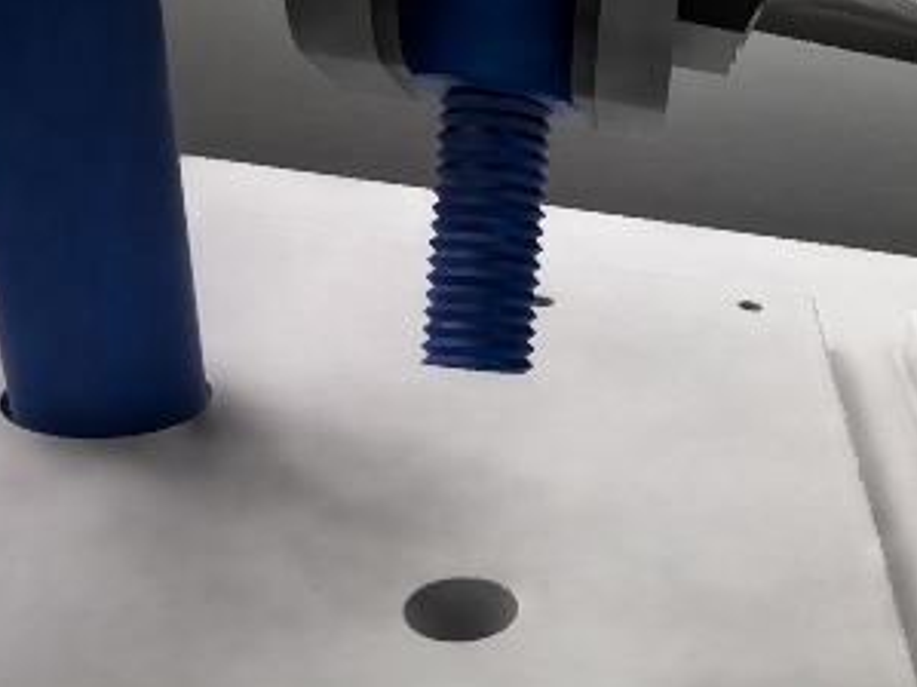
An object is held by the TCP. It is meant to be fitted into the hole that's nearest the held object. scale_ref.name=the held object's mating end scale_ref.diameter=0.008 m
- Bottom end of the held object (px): [477, 369]
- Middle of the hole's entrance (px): [462, 607]
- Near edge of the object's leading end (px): [479, 371]
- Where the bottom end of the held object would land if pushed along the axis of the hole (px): [474, 608]

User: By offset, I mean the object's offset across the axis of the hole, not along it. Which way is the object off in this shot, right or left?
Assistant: It's off to the right.

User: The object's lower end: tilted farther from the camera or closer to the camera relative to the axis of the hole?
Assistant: Closer

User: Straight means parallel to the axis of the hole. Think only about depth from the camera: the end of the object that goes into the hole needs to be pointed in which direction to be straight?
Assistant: Away from the camera
